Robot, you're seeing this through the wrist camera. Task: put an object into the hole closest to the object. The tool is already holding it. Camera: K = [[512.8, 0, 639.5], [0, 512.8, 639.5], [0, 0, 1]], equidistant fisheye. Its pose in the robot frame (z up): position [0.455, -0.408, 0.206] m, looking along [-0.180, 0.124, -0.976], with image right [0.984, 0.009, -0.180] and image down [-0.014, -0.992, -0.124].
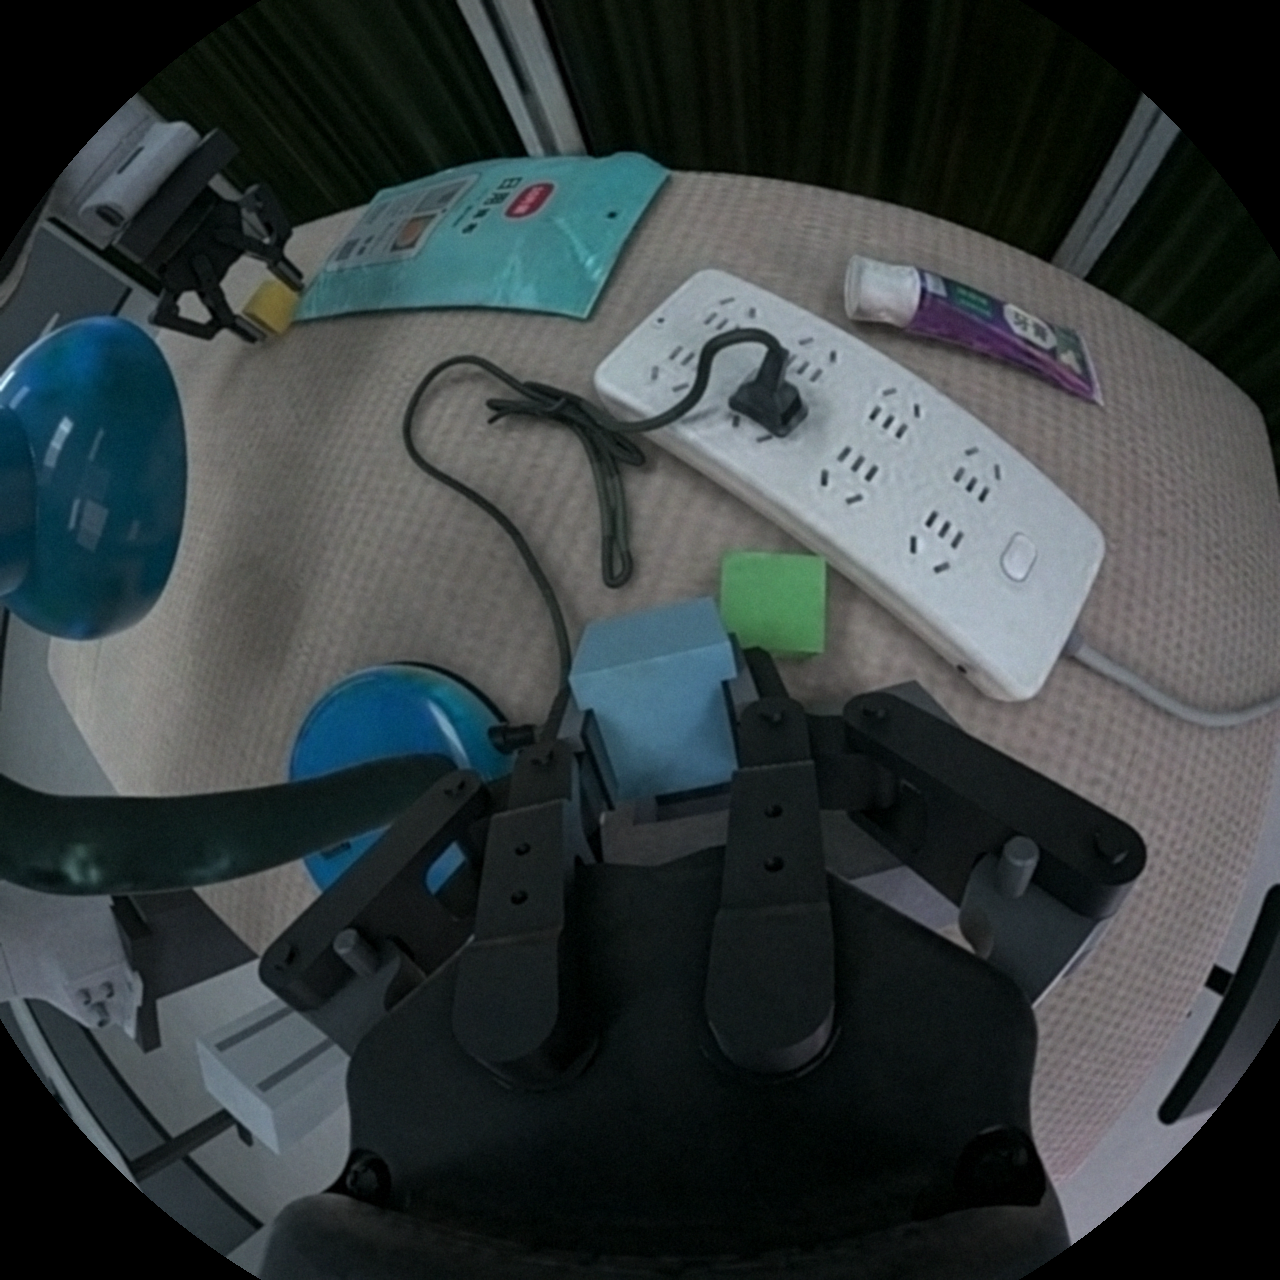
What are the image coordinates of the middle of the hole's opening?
(698, 777)

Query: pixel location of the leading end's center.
(679, 751)

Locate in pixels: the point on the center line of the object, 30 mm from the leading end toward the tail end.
(655, 651)

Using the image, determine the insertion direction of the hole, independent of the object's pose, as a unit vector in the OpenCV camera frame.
[0.26, 0.92, 0.30]

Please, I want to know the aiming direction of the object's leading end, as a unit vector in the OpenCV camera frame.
[0.23, 0.90, 0.36]

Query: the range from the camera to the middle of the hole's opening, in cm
15.3 cm

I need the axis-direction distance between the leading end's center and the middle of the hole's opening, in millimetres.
15 mm

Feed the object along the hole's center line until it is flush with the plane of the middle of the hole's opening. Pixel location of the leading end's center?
(691, 794)

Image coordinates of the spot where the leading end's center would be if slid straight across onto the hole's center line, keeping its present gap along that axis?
(688, 735)

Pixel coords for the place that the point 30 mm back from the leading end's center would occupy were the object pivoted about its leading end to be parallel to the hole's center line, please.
(652, 649)

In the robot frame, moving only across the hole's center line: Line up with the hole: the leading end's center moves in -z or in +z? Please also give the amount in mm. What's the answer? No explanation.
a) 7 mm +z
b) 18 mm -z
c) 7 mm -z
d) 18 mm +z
c

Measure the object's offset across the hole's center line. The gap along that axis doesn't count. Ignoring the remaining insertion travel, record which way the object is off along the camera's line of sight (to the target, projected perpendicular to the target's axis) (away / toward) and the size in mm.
Toward, 8 mm

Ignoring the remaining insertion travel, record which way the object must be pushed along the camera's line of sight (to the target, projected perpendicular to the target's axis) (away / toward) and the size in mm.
Away, 8 mm

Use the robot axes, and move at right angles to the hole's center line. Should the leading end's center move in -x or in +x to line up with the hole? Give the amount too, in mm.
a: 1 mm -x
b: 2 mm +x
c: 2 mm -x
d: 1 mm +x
b

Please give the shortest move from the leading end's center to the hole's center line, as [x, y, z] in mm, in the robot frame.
[1.5, 4.0, -7.1]

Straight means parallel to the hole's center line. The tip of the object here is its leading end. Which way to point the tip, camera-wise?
Toward the camera.

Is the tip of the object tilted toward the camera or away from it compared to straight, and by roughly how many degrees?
Away from the camera, 4°

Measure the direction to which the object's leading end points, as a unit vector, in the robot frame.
[0.15, -0.85, -0.51]

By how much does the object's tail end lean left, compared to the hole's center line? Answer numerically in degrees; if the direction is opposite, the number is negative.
-1

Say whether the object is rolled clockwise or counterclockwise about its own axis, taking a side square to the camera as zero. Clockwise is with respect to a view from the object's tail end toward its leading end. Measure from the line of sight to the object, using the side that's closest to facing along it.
clockwise

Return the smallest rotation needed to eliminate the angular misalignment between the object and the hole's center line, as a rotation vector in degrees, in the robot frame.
[-4, -1, 1]

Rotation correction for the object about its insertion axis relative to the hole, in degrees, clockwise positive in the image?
+2

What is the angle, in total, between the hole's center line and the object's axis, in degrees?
4 degrees
